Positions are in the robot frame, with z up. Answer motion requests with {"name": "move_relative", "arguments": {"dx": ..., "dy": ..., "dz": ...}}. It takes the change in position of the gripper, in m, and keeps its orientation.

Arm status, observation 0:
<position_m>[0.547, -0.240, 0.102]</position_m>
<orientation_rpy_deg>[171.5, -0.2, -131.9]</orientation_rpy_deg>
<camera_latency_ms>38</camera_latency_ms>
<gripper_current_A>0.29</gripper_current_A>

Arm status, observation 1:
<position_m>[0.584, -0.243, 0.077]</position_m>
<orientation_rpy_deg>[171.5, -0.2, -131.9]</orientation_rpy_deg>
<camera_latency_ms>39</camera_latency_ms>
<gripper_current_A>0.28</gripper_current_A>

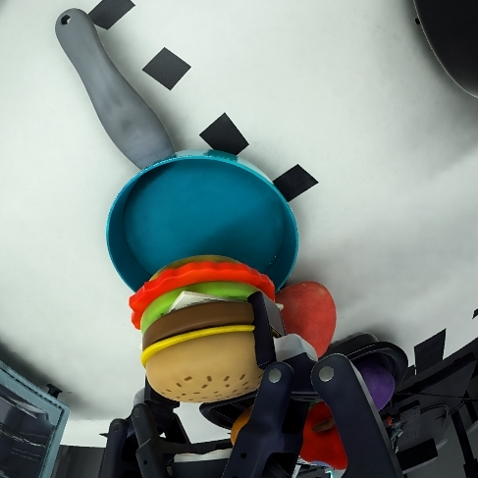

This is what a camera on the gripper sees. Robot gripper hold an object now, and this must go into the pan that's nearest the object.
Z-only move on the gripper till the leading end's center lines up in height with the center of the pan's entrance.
{"name": "move_relative", "arguments": {"dx": 0.000, "dy": 0.000, "dz": -0.011}}
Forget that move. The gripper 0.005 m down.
{"name": "move_relative", "arguments": {"dx": 0.000, "dy": 0.000, "dz": -0.005}}
